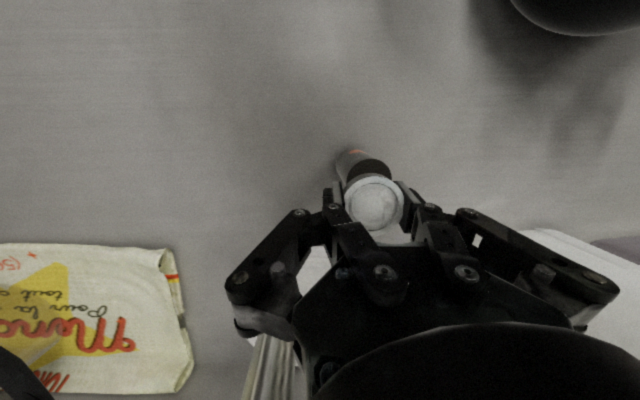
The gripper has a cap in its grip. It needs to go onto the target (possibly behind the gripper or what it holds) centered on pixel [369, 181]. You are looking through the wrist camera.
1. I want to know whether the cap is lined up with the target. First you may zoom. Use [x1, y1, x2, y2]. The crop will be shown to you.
[290, 110, 430, 250]
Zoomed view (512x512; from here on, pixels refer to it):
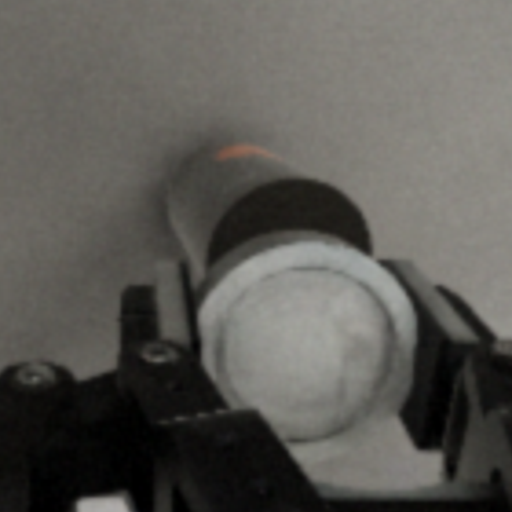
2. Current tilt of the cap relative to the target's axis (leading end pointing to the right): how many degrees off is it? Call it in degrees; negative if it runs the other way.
3
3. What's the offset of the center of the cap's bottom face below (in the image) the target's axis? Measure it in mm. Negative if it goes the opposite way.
3.0
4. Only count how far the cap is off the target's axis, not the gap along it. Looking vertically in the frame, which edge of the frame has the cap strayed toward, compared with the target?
The bottom edge
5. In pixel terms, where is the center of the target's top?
(289, 262)
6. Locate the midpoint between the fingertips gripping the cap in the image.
(273, 300)
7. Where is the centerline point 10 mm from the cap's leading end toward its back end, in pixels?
(300, 352)
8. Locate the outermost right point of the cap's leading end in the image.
(397, 336)
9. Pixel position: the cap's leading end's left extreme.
(182, 336)
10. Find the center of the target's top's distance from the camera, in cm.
20.0 cm
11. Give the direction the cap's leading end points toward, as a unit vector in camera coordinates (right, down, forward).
[0.02, -0.27, 0.96]
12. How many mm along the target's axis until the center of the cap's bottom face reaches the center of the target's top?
Unclear at this size: probably 28 to 49 mm. A closer look would settle it.
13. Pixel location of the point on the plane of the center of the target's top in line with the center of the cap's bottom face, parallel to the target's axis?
(243, 274)
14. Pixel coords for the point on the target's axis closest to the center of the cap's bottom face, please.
(347, 320)
